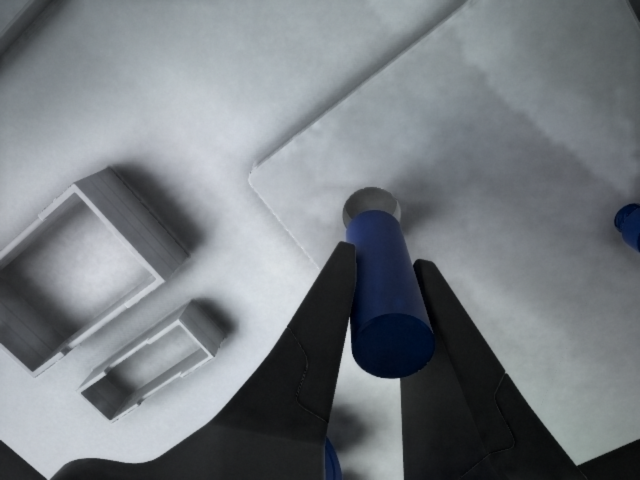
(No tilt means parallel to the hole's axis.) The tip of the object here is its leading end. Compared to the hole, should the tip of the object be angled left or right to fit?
Right.
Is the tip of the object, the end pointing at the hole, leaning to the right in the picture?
No
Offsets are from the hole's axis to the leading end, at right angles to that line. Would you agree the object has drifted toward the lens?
No
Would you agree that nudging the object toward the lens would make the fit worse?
No
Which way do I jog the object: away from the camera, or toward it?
toward
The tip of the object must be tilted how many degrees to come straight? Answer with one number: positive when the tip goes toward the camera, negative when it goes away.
-6°
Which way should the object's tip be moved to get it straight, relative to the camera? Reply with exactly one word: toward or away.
away
